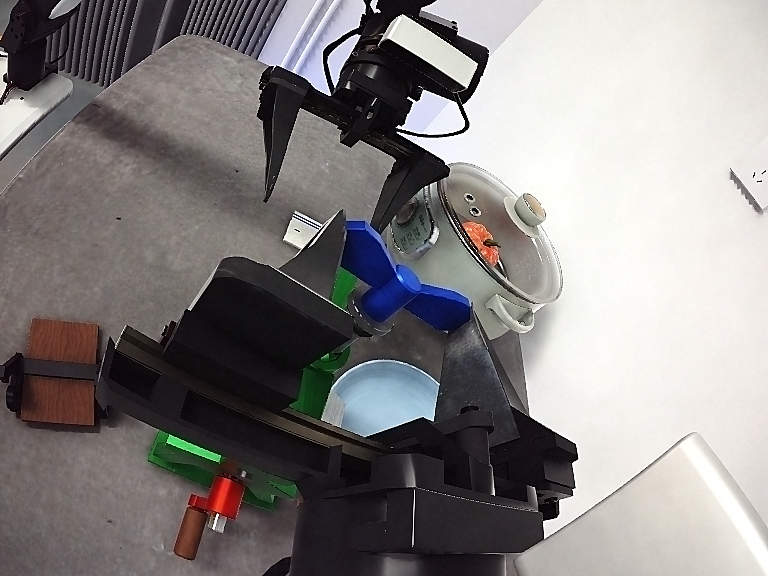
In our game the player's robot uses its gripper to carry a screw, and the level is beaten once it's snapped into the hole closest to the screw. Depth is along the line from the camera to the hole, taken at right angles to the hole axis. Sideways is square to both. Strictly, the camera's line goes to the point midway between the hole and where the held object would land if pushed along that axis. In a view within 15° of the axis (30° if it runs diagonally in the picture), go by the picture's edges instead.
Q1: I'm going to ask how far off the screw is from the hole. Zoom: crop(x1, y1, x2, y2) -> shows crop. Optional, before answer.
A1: crop(280, 280, 400, 400)
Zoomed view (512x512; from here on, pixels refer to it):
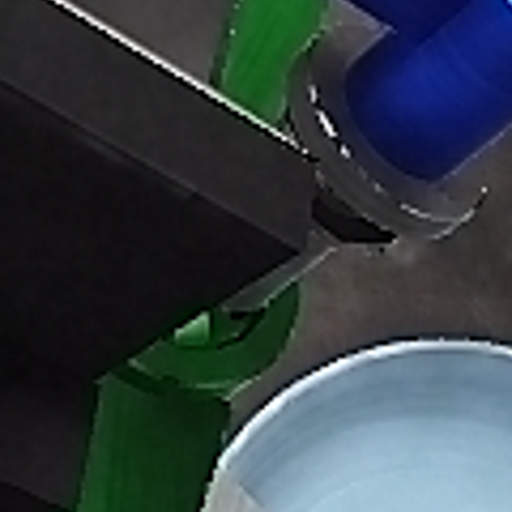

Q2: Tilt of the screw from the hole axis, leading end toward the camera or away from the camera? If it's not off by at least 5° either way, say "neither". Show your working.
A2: Leading end at [218, 270]
30 mm back along its center line: [398, 121]
If it were straight, that would be at [355, 150]
The difference has a component of 59.0 px away from the camera
At about 7.38 px/mm, that's 59.0 / 7.38 = 8.0 mm
Its rear end leans asin(8.0 / 30) = 15° that way, so its leading end points toward the camera
Answer: Toward

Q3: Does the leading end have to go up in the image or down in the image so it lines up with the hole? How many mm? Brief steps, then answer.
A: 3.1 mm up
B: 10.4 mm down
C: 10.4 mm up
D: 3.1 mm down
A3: Leading end at [218, 270], hole at [186, 262]
Gap along the axis ≈ 4.1 mm
Pushed straight in, it lands at [202, 285]
Its miss has a component of 27.7 px down in the image
Scale that way ≈ 8.9 px/mm
Offset = 27.7 / 8.9 = 3.1 mm
Answer: A
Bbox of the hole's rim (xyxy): [104, 181, 265, 345]
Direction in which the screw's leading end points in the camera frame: [-0.67, 0.58, 0.46]
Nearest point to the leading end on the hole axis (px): [202, 247]
